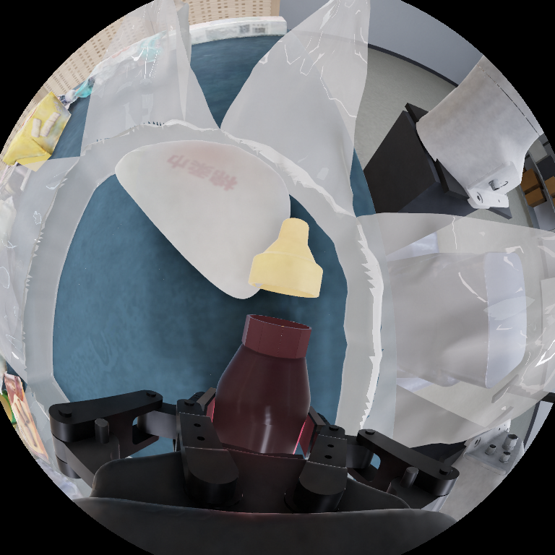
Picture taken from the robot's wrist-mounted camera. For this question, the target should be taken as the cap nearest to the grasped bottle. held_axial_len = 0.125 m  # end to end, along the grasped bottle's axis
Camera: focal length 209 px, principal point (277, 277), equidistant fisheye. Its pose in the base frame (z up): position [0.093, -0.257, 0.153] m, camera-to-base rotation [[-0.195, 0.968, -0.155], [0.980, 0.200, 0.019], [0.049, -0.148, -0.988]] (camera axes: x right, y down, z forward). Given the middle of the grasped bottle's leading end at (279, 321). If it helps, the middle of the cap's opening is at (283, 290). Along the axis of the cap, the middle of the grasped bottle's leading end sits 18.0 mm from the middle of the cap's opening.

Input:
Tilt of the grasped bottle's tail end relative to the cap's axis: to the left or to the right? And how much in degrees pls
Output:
left, 1°
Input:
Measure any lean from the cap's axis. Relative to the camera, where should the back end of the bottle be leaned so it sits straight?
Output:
Toward the camera
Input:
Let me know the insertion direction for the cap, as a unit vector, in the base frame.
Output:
[-1.00, 0.00, 0.00]
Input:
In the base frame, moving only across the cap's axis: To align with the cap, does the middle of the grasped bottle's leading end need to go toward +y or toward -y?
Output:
-y
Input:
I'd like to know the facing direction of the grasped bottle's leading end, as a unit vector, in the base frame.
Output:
[-1.00, 0.01, 0.06]
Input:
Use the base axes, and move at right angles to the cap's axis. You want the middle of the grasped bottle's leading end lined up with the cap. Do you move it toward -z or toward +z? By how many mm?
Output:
Can't tell exactly from this view: probably between 20.0 mm -z and 2.0 mm +z. A closer look or another angle would help.
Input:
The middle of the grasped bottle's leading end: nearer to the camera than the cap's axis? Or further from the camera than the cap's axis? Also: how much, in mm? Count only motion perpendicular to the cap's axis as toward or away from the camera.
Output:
Unclear from this view: probably between 21.0 mm nearer and 4.0 mm further. I'd look again from closer, or from another side.
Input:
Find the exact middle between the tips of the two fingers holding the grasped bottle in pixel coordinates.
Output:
(258, 413)
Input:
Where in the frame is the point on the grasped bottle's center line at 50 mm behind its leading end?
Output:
(262, 400)
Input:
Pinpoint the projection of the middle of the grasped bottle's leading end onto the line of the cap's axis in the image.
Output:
(277, 320)
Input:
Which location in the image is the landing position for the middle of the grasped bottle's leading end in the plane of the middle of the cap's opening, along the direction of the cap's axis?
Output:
(286, 290)
